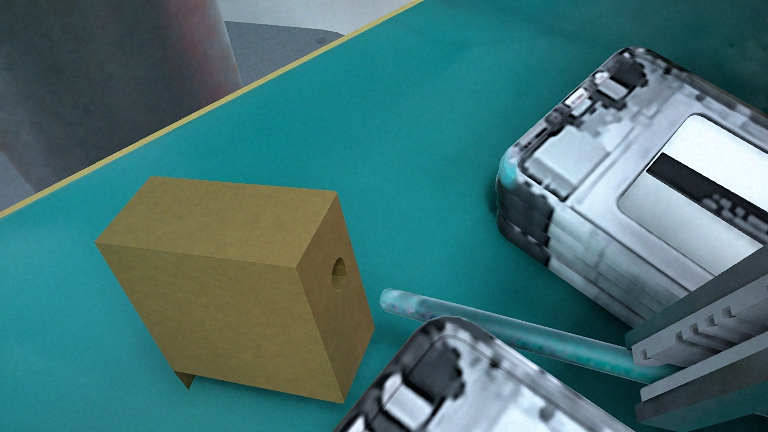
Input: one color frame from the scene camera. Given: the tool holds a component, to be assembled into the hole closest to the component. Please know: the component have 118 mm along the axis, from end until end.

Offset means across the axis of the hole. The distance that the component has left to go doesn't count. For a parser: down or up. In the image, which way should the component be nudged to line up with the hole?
up
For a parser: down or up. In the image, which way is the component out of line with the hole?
down
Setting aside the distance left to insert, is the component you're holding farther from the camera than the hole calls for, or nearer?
Farther
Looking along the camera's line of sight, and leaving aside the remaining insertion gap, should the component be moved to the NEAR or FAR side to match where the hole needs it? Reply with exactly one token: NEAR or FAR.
NEAR
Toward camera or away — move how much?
8.7 mm toward the camera.
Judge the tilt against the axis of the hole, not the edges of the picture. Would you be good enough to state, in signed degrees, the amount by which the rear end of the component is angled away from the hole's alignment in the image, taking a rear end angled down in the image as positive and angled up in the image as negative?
+7°
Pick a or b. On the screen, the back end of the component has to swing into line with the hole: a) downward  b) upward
b
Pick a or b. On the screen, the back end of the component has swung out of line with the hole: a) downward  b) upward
a
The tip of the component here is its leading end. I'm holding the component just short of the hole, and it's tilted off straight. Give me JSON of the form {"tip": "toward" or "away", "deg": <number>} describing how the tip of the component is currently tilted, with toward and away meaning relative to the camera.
{"tip": "toward", "deg": 3}
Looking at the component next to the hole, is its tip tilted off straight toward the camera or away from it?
Its tip is tilted off toward the camera.
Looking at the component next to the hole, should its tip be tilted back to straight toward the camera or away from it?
Its tip should be tilted back away from the camera.
